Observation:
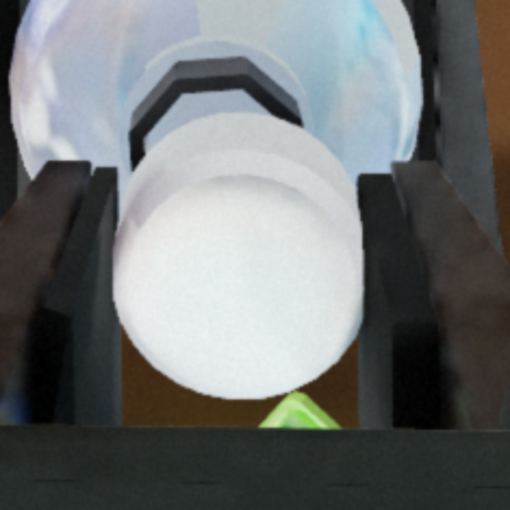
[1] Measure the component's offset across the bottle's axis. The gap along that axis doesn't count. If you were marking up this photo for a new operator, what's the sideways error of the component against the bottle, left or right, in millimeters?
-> Right, 2.0 mm
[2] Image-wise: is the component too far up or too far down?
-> Too far down
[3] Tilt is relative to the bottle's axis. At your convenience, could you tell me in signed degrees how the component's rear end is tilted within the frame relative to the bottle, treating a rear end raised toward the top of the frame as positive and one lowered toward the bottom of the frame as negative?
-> -5°
